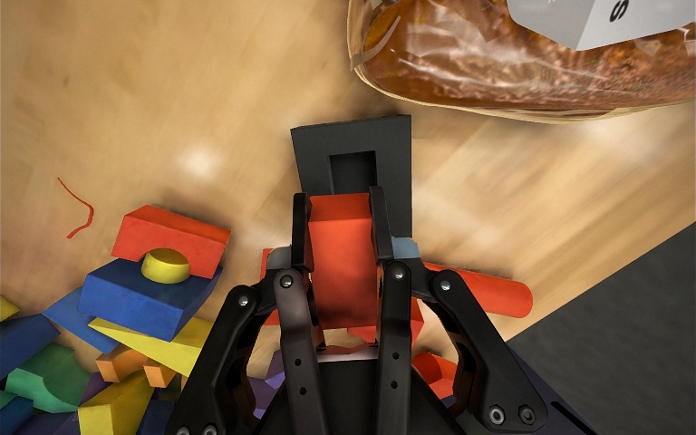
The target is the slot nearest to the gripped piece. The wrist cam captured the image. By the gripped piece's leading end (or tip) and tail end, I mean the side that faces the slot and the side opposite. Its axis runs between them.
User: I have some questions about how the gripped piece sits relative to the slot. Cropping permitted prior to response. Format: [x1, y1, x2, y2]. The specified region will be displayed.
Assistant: [210, 110, 460, 360]
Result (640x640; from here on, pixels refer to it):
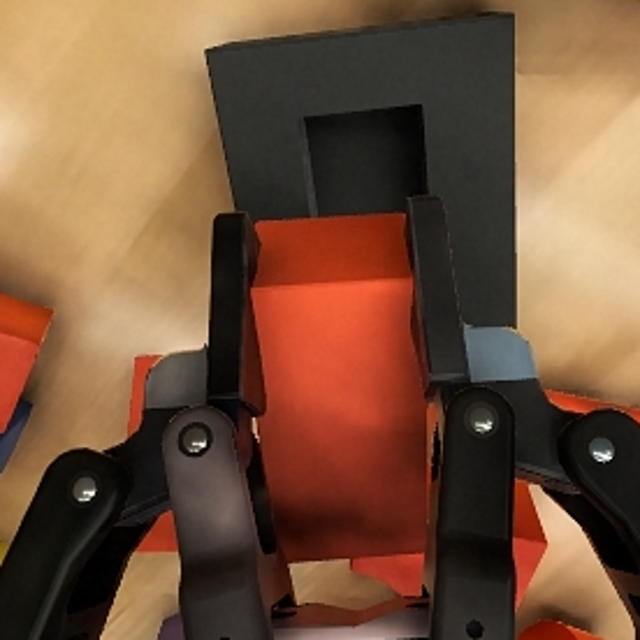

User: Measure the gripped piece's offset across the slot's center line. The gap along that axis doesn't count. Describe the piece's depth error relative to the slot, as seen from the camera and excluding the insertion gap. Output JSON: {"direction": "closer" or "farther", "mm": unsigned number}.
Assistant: {"direction": "farther", "mm": 18.9}

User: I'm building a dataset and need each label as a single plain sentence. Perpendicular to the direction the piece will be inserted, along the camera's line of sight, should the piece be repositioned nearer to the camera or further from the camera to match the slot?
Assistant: It should be repositioned nearer to the camera.

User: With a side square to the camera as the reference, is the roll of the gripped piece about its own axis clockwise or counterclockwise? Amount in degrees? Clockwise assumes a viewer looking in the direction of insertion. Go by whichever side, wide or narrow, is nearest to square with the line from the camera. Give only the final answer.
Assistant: counterclockwise, 1°

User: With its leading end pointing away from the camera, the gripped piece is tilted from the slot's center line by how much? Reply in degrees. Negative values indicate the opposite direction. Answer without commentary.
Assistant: -2

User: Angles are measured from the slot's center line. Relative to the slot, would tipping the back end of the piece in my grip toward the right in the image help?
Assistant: No

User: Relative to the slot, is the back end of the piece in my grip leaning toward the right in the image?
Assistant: Yes

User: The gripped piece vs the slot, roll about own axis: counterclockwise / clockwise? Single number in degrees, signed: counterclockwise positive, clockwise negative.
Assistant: -4

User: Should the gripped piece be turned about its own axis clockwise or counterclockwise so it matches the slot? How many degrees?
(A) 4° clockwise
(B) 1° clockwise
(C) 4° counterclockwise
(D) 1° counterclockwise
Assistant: C

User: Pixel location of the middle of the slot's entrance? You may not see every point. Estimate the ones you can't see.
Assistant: [371, 232]

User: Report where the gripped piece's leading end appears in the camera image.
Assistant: [338, 345]

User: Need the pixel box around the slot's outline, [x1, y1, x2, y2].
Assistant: [295, 103, 437, 341]

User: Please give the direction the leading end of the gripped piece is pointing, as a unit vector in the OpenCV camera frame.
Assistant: [-0.05, -0.43, 0.90]

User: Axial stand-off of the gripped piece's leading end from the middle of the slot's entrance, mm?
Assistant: 39.1 mm

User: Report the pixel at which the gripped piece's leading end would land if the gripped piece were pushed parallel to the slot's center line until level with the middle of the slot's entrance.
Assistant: [343, 285]

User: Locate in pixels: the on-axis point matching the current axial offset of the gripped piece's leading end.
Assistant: [373, 283]

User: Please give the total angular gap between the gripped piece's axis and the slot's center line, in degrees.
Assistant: 4°
